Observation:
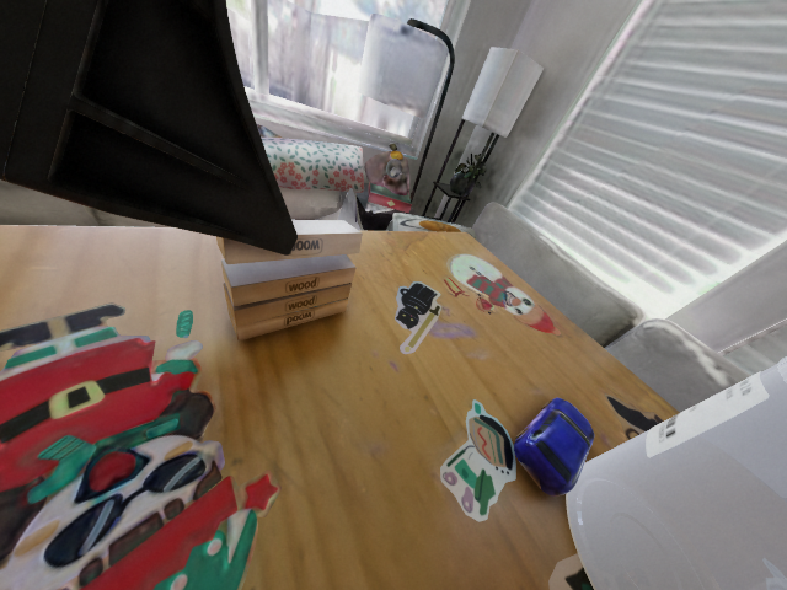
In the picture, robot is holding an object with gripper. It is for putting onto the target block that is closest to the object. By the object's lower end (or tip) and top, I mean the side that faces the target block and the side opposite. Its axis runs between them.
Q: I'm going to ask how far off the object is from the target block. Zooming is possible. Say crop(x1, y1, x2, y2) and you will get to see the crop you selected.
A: crop(100, 120, 390, 410)
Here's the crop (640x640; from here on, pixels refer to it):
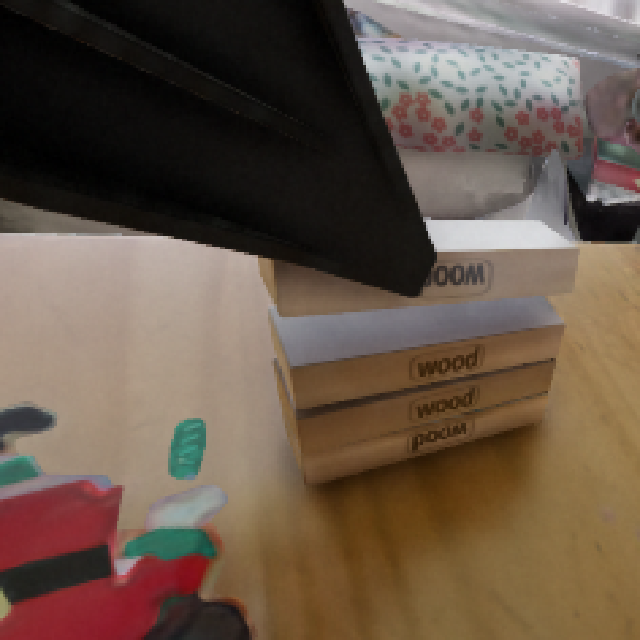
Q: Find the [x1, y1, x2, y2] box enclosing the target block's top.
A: [264, 279, 569, 370]
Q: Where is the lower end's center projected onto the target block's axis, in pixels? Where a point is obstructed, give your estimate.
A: (435,286)
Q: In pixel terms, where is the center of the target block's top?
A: (433,316)
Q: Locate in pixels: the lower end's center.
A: (434,285)
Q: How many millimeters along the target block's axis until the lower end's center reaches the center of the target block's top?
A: 10.2 mm
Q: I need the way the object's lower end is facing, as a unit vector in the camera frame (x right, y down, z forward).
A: [-0.22, 0.84, 0.50]
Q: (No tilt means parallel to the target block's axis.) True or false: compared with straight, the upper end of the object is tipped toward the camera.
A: False
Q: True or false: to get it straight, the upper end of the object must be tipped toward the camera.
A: True
